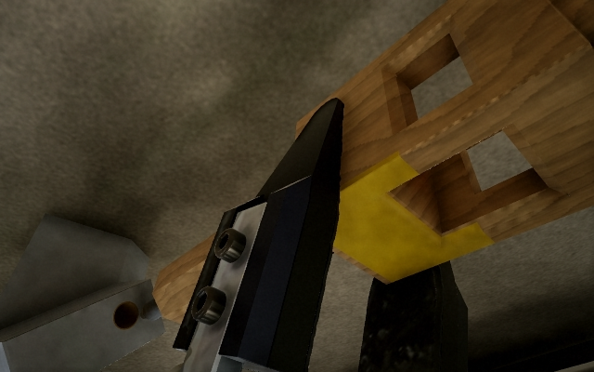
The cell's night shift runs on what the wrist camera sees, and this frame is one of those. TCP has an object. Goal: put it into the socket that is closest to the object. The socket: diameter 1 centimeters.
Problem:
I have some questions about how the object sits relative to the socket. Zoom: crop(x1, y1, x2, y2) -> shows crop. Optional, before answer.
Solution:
crop(90, 270, 190, 370)
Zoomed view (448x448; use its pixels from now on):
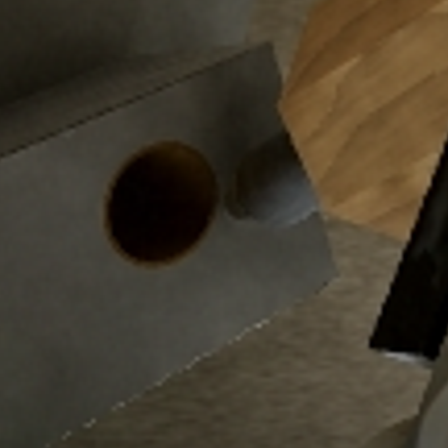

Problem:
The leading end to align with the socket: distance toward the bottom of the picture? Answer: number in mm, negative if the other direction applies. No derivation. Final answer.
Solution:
0

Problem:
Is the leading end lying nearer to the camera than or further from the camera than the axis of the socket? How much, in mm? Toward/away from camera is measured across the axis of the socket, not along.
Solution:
Further, 7 mm

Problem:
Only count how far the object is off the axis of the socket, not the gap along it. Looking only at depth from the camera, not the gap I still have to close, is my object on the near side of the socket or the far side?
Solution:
It's on the far side.

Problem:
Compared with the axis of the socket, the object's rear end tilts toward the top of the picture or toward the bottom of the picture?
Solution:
Up

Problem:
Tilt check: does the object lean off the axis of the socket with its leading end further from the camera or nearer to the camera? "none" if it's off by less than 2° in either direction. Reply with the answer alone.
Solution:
Further

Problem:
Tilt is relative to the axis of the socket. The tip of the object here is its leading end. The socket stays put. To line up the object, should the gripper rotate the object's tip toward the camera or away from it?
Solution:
Rotate the tip 6.7° toward the camera.
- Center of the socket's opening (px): (162, 204)
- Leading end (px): (245, 200)
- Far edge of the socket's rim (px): (212, 203)
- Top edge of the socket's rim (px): (169, 147)
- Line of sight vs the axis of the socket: 29.0°
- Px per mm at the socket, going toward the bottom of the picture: 11.5
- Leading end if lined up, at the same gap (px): (175, 203)
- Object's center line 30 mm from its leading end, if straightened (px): (443, 196)
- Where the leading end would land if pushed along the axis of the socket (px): (232, 200)
